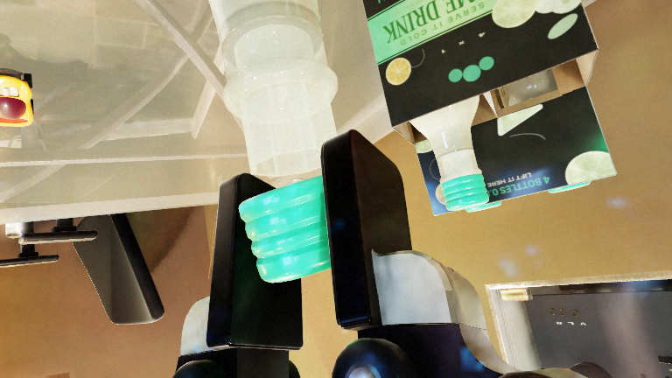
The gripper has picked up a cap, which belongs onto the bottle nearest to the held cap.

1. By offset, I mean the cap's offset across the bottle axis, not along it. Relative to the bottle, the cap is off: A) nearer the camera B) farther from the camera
B

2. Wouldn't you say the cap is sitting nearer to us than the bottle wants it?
No

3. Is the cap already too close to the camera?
No

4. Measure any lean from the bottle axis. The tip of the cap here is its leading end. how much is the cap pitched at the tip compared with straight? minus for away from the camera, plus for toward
+9°

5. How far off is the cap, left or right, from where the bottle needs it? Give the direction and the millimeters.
0.8 mm left

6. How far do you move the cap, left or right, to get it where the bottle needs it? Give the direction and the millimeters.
0.8 mm right

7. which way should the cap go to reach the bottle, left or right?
right

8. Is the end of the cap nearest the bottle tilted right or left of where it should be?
left

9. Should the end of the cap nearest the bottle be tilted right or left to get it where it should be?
right

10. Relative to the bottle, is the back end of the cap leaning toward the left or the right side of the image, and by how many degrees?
Toward the right side, 7 degrees
